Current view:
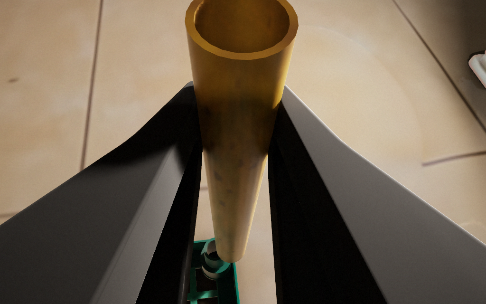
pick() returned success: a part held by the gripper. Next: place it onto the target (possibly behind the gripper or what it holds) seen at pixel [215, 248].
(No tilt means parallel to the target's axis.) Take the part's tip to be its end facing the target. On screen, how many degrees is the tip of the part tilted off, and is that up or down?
3°, up
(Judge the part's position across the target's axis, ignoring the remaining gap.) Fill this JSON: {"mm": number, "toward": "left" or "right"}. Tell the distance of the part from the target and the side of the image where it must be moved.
{"mm": 10.7, "toward": "left"}
